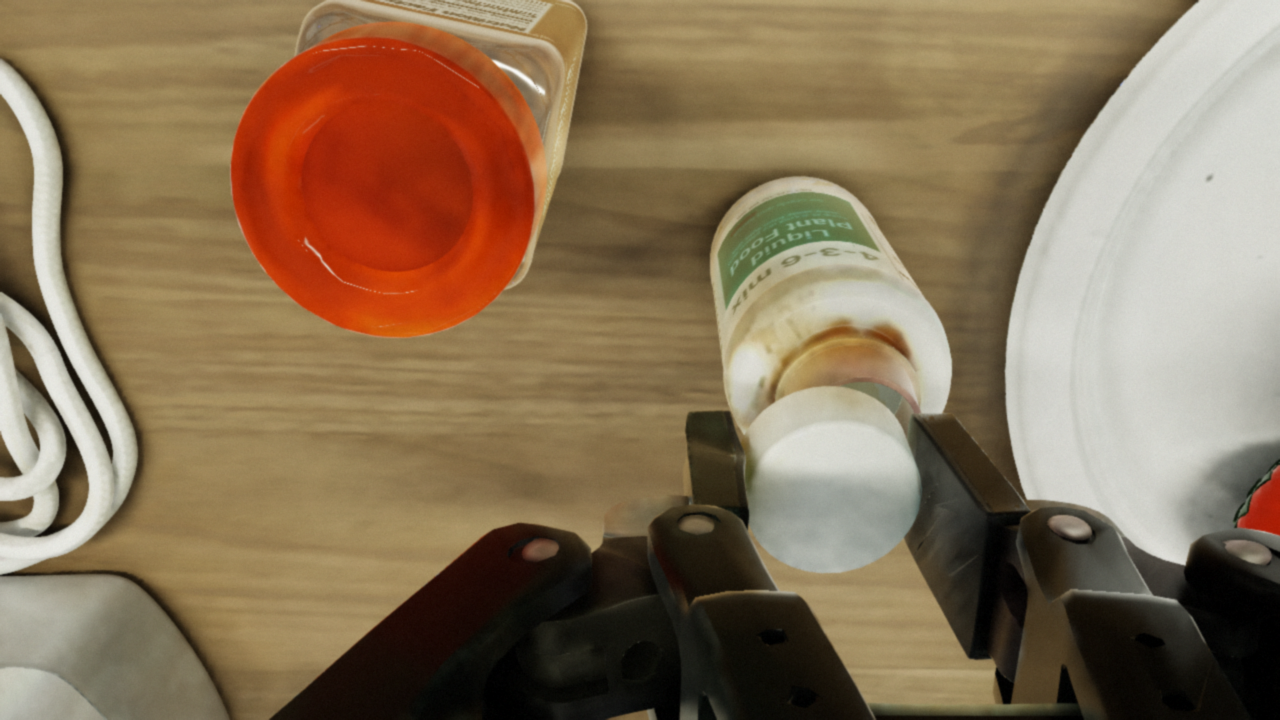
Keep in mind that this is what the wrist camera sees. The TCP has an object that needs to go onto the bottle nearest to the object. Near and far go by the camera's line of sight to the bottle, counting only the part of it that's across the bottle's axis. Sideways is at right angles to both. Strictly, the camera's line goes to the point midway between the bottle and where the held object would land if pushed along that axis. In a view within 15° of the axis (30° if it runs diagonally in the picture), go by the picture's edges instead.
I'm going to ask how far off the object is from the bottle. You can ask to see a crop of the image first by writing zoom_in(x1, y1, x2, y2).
zoom_in(580, 200, 1030, 650)
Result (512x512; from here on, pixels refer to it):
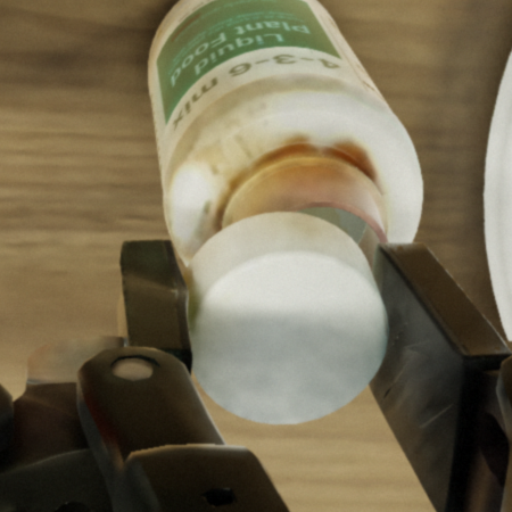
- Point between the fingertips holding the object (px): (267, 301)
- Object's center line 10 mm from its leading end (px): (287, 336)
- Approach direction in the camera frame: [0.01, -0.41, 0.91]
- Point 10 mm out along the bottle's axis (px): (329, 300)
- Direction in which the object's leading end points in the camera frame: [-0.01, -0.42, 0.91]
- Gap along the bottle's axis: 13.2 mm
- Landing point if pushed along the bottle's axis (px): (261, 253)

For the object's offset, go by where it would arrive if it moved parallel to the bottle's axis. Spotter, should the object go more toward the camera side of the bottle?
No

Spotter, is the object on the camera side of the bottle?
Yes

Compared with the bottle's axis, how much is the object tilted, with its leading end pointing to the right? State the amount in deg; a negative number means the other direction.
-1
